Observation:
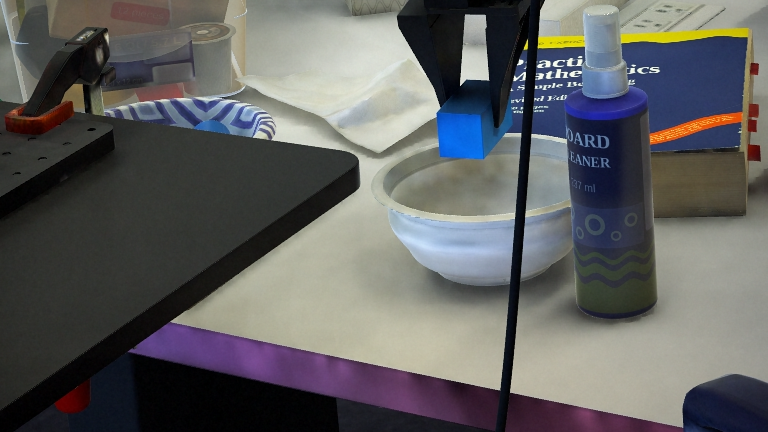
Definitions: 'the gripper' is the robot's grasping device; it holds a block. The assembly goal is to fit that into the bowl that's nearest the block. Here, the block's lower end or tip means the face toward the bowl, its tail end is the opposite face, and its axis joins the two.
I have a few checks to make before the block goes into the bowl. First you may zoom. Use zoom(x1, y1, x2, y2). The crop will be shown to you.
zoom(330, 0, 740, 410)
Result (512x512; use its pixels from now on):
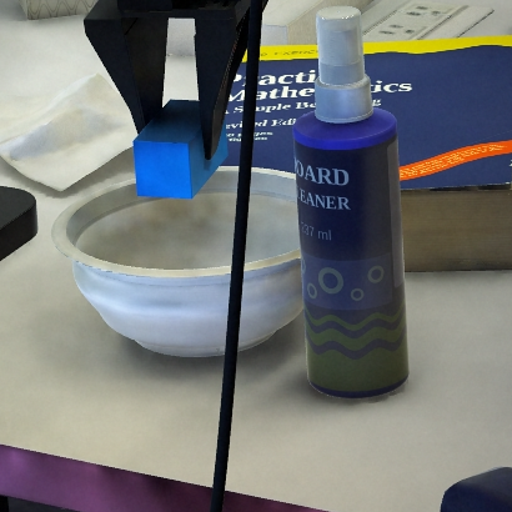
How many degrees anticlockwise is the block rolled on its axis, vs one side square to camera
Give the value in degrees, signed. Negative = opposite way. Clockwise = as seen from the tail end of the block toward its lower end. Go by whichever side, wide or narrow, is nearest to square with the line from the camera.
-20
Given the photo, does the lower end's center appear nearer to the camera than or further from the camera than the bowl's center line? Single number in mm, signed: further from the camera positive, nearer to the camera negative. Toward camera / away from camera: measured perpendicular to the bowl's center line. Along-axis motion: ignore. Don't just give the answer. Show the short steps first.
Lower end at [183, 176], bowl at [200, 219]
Gap along the axis ≈ 31.1 mm
Pushed straight in, it lands at [187, 232]
Its miss has a component of 12.2 px nearer to the camera
Scale that way ≈ 0.71 px/mm
Offset = 12.2 / 0.71 = 17.2 mm
Answer: -17.2
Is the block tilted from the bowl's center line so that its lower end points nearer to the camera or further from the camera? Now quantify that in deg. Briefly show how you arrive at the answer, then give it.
If it were straight, the block would be seen about 70° from end-on
It's seen about 69° from end-on
Its tail end leans 70 - 69 = 1° nearer to the camera, so its lower end points further from the camera
Answer: 1° further
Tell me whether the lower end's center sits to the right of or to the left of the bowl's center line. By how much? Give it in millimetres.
7.4 mm left
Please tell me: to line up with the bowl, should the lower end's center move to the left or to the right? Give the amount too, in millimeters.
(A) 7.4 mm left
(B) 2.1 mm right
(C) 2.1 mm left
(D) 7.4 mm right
D
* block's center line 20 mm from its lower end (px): [180, 139]
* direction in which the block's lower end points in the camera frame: [0.08, 0.92, 0.38]
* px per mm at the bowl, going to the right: 1.9
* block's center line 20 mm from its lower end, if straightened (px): [180, 139]
